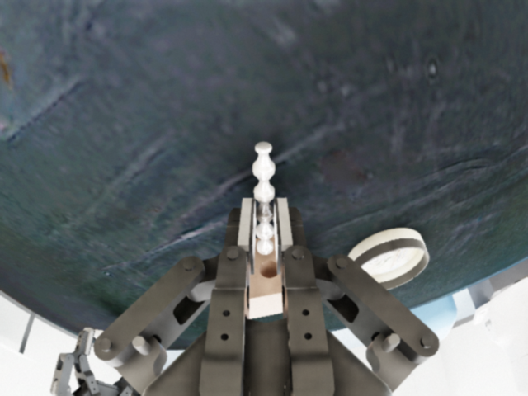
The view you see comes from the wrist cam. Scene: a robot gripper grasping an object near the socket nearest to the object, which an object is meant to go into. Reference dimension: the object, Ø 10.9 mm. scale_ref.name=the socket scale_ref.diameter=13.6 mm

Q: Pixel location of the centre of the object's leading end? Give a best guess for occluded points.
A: [265, 248]
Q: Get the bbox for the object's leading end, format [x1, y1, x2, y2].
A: [256, 241, 273, 255]
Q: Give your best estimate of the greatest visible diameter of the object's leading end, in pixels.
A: 16 px
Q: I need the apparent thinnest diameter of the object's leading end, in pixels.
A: 13 px
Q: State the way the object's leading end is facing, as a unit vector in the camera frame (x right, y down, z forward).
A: [0.01, 0.73, 0.69]
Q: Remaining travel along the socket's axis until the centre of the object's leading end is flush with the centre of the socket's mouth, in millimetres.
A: 5.1 mm
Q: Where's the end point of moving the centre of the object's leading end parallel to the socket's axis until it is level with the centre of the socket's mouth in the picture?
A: [265, 252]
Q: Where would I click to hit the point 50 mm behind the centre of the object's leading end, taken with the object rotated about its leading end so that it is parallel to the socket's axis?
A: [265, 193]
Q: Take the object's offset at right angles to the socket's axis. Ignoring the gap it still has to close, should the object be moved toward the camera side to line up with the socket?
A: Yes
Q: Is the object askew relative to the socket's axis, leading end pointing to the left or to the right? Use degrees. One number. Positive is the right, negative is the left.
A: +1.0
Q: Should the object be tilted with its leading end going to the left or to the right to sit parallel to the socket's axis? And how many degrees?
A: Left, 1.0 degrees
